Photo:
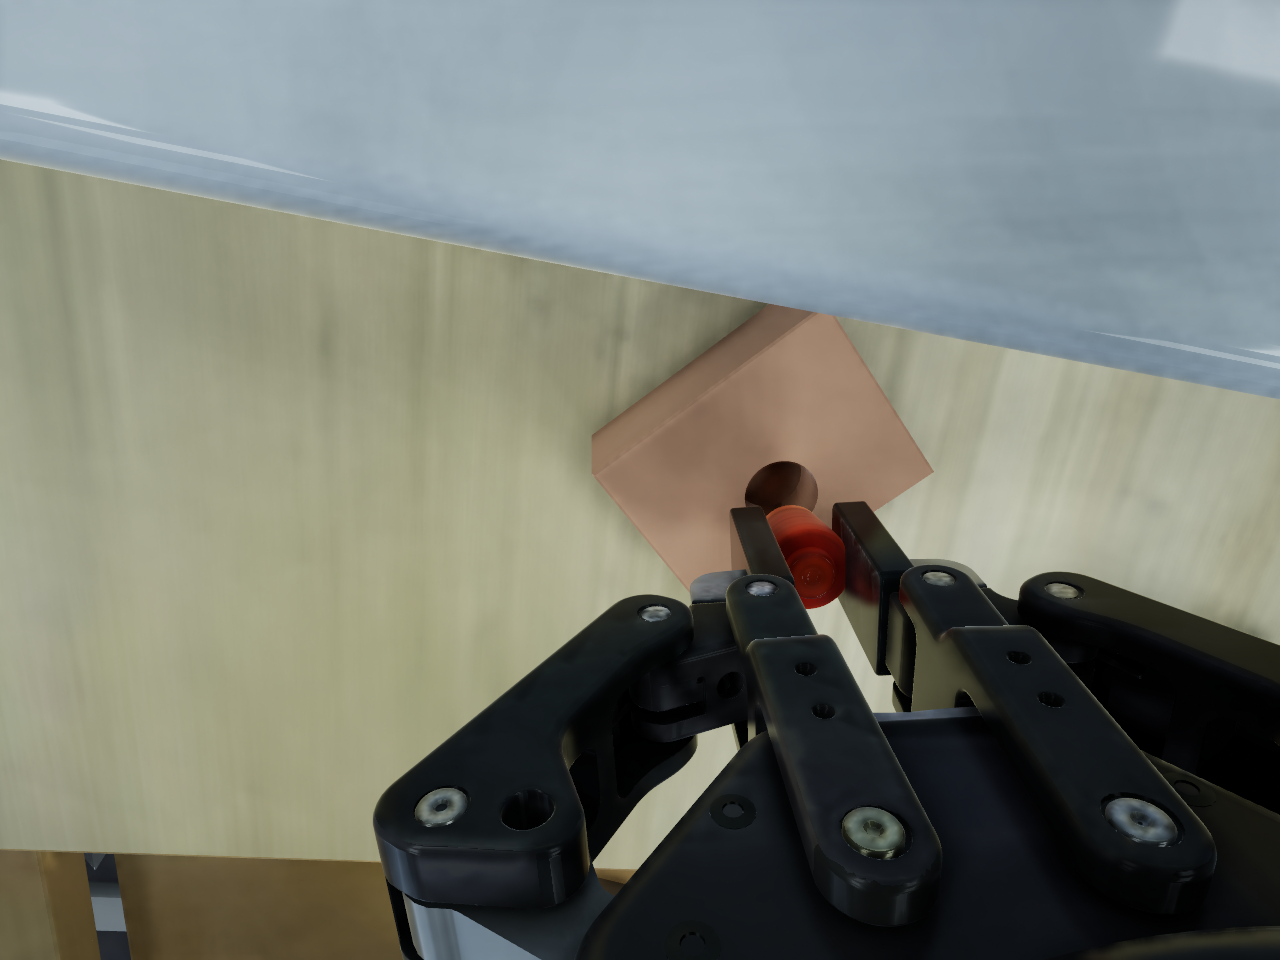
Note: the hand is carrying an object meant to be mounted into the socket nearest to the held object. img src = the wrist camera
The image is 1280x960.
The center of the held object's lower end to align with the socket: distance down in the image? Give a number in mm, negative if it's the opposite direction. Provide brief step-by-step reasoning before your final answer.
Leading end at (789, 535), socket at (781, 496)
Gap along the axis ≈ 10.7 mm
Pushed straight in, it lands at (779, 518)
Its miss has a component of 22.3 px down in the image
Scale that way ≈ 3.61 px/mm
Offset = 22.3 / 3.61 = 6.2 mm
So: -6.2
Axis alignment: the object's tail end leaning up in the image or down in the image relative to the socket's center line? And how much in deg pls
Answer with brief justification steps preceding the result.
Leading end at (789, 535)
20 mm back along its center line: (805, 563)
If it were straight, that would be at (812, 572)
The difference has a component of 8.8 px up in the image
At about 4.1 px/mm, that's 8.8 / 4.1 = 2.1 mm
Its tail end leans asin(2.1 / 20) = 6° that way, so its leading end points down in the image
So: 6° up
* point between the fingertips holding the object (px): (798, 545)
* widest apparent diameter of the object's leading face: 65 px
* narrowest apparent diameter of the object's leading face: 61 px
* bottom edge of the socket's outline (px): (779, 530)
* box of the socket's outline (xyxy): [744, 461, 818, 530]
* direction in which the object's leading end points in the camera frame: [0.02, -0.24, 0.97]
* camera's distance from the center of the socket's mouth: 19.7 cm
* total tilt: 8°
